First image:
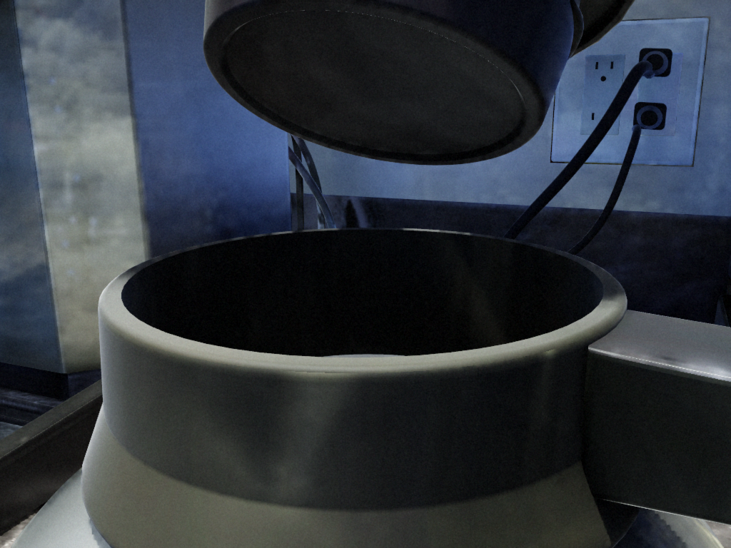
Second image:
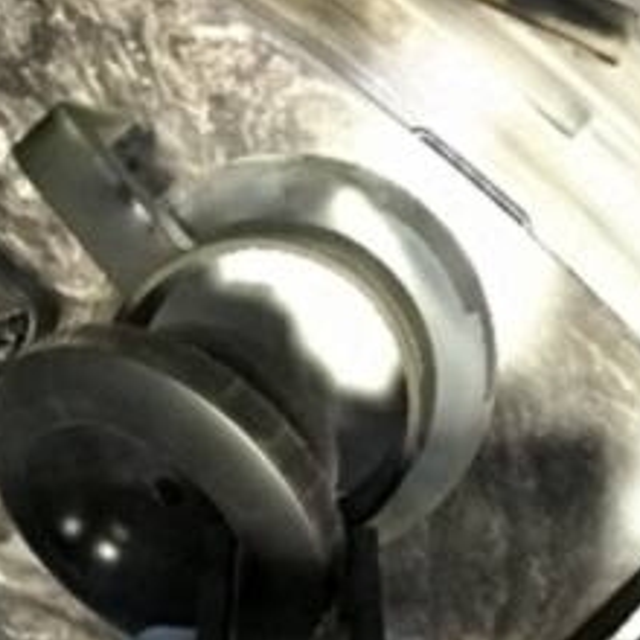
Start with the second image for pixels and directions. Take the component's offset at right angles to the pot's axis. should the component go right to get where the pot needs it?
yes
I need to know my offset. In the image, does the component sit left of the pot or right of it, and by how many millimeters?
Left of it, 2 mm
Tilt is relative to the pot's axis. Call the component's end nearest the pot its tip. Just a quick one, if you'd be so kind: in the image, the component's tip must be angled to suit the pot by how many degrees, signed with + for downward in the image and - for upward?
+21°
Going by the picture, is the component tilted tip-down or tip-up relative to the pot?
tip-up
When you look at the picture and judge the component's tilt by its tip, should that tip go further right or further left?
The tip should go further left.
